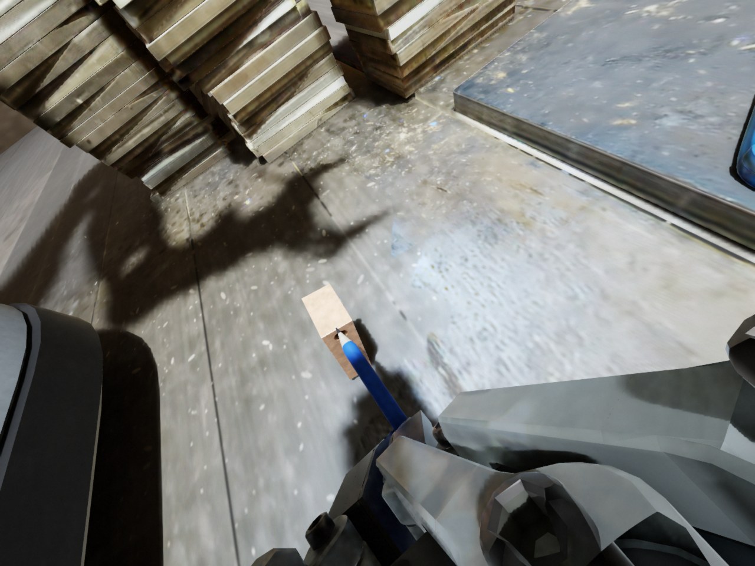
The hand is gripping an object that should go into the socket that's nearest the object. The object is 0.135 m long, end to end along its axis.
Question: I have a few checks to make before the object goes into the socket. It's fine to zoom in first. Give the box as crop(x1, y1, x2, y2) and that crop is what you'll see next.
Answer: crop(290, 300, 390, 400)
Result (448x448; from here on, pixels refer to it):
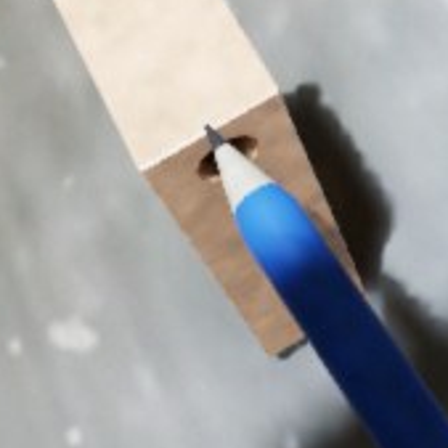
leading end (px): (206, 125)
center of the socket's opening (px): (228, 158)
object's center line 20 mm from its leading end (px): (294, 256)
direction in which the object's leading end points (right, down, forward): [-0.57, -0.63, 0.53]
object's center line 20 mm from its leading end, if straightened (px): (281, 261)
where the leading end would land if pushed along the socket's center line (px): (205, 125)
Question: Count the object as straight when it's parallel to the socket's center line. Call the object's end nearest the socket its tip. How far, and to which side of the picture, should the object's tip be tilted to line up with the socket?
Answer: 4° to the right
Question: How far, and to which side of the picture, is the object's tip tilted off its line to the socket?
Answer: 4° to the left
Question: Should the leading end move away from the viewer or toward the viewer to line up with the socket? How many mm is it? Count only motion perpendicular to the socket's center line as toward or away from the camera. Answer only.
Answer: 10 mm away
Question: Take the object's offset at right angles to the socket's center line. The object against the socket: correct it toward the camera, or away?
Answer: away
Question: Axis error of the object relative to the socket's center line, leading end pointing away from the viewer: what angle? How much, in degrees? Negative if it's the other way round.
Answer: -2
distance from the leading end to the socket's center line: 10 mm
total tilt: 5°
